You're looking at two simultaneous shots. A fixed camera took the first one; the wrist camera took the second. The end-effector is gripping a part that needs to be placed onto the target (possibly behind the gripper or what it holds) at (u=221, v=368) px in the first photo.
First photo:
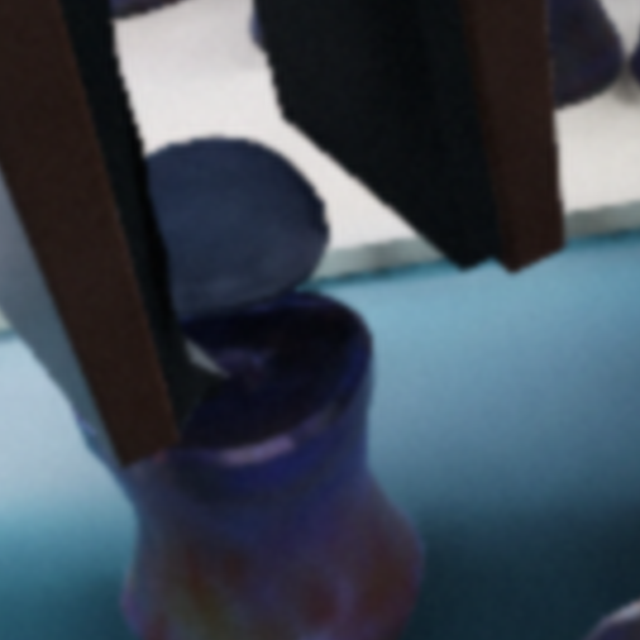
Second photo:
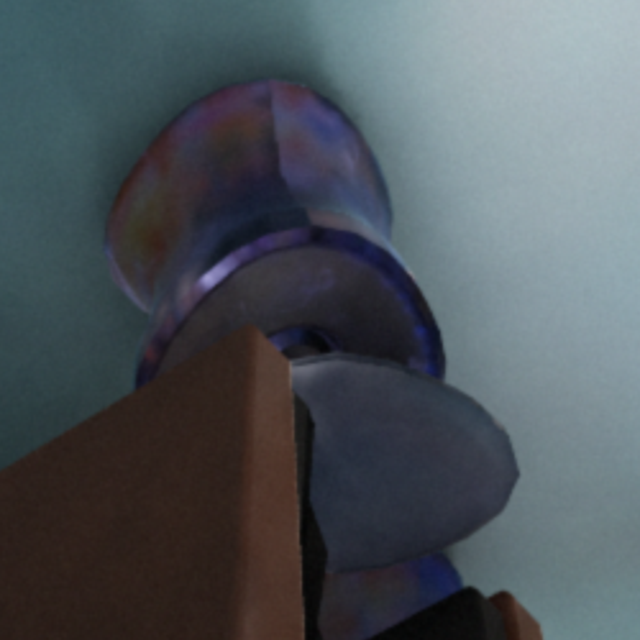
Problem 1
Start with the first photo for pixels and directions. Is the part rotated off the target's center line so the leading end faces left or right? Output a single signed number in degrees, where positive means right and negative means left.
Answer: -1
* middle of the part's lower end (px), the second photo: (361, 460)

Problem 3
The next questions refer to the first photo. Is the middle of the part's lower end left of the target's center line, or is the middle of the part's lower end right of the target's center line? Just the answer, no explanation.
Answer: right

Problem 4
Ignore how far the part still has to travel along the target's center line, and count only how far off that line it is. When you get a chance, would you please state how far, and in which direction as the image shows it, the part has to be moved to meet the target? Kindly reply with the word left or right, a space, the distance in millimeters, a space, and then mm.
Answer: left 1 mm

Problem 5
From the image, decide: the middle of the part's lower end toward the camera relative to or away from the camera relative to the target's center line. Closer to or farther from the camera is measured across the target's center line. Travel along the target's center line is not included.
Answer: away

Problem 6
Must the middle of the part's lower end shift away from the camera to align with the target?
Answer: no
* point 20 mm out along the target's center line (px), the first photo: (161, 128)
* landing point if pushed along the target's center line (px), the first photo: (225, 347)

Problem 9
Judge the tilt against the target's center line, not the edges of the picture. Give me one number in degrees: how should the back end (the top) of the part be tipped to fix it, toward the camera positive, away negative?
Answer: -12°

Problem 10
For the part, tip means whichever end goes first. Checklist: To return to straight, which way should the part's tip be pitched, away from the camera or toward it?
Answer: The tip should be pitched 12° toward the camera.
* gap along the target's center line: 10 mm
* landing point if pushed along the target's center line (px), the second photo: (333, 365)
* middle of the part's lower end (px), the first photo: (197, 234)
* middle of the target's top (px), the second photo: (295, 372)
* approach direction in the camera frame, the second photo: [-0.16, -0.41, 0.90]
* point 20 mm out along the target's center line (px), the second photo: (352, 579)

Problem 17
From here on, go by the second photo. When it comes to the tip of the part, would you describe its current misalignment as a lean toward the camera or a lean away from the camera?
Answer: Toward

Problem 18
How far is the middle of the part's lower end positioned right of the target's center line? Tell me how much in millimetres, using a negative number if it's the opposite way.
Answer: 3

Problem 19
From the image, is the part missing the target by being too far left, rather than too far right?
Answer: No
